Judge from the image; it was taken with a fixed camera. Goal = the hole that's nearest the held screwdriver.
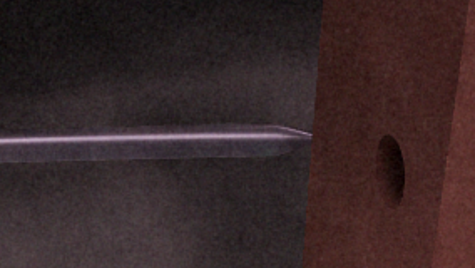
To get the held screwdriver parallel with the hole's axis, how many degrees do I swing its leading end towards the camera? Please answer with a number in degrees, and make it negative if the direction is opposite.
-16

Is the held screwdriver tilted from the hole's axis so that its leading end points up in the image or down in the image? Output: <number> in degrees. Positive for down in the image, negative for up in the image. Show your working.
Leading end at [311, 137]
30 mm back along its center line: [81, 147]
If it were straight, that would be at [83, 164]
The difference has a component of 18.4 px up in the image
At about 7.69 px/mm, that's 18.4 / 7.69 = 2.4 mm
Its rear end leans asin(2.4 / 30) = 5° that way, so its leading end points down in the image
=> 5

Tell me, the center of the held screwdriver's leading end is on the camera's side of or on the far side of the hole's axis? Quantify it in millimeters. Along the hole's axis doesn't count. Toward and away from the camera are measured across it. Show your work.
Leading end at [311, 137], hole at [390, 172]
Gap along the axis ≈ 8.9 mm
Pushed straight in, it lands at [378, 130]
Its miss has a component of 8.0 px away from the camera
Scale that way ≈ 2.99 px/mm
Offset = 8.0 / 2.99 = 2.7 mm
=> Far side, 2.7 mm

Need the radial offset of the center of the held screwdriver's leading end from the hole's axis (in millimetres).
6.1 mm
